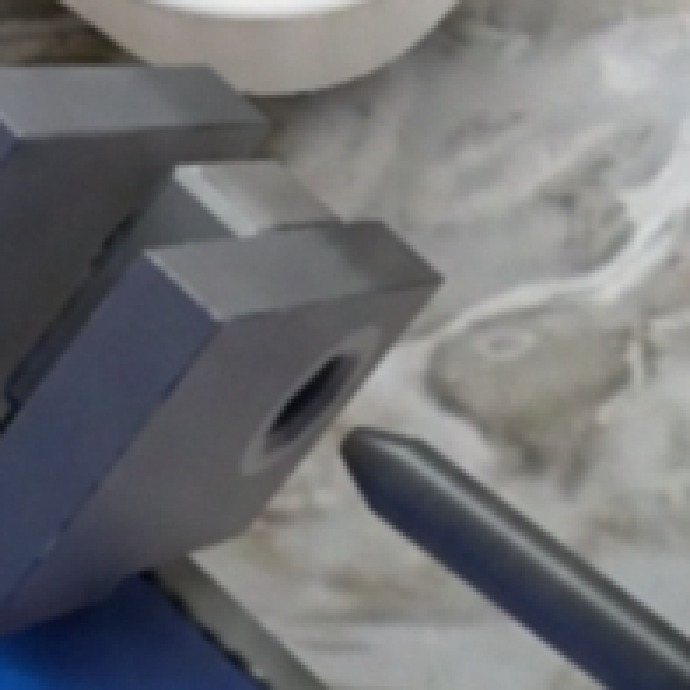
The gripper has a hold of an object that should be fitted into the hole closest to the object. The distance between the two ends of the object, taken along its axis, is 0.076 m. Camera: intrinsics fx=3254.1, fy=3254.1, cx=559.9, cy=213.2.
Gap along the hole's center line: 0.0046 m
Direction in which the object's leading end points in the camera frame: [-0.79, -0.57, 0.23]
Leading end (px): [347, 438]
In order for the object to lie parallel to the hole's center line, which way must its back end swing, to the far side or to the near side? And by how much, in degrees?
Far side, 1.6°
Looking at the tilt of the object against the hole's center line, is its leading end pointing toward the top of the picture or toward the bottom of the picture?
Down
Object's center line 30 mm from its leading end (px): [648, 664]
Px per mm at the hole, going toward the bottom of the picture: 12.5
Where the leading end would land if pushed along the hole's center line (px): [306, 400]
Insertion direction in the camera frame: [-0.73, -0.65, 0.21]
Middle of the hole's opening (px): [310, 400]
